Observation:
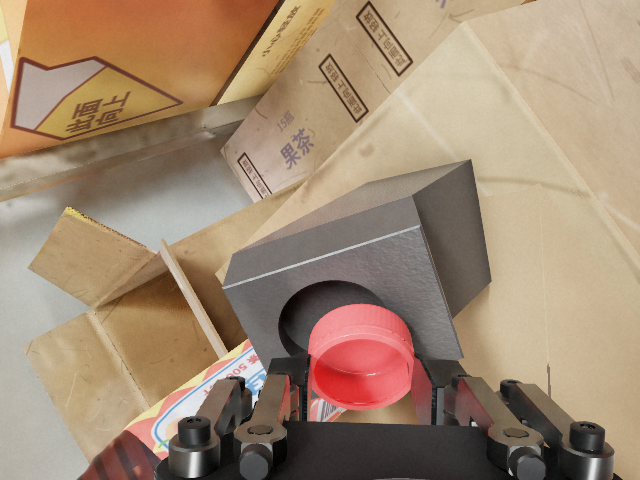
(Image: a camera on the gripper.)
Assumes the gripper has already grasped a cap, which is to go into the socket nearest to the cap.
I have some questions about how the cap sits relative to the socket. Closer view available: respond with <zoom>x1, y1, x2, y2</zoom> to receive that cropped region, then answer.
<zoom>180, 170, 490, 480</zoom>
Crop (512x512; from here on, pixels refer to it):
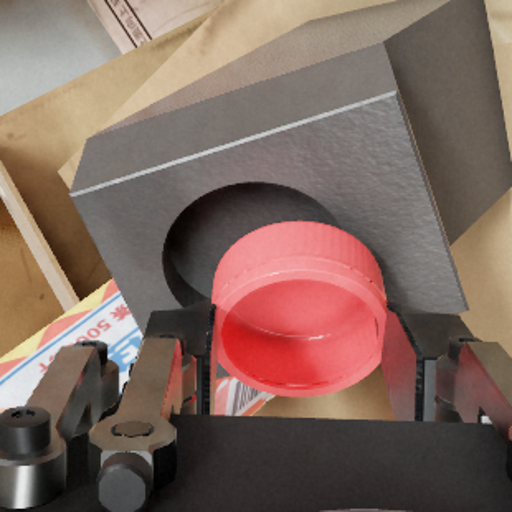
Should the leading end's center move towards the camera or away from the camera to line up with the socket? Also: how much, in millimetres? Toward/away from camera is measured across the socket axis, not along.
Towards, 3 mm
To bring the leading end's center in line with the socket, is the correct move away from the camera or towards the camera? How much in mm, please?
Towards, 3 mm
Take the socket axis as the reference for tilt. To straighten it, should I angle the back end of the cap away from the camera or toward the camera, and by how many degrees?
Toward the camera, 7 degrees
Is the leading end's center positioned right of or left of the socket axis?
Right
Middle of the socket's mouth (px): [255, 262]
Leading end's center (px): [297, 280]
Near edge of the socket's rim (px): [251, 181]
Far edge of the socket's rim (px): [259, 336]
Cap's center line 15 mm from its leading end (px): [299, 327]
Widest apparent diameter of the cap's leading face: 164 px
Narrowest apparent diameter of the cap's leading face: 120 px
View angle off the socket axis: 35 degrees
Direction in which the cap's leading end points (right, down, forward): [0.02, -0.56, 0.83]
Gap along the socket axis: 4 mm
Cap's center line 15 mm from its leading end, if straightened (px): [300, 321]
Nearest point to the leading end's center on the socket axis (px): [255, 271]
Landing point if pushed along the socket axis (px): [296, 271]
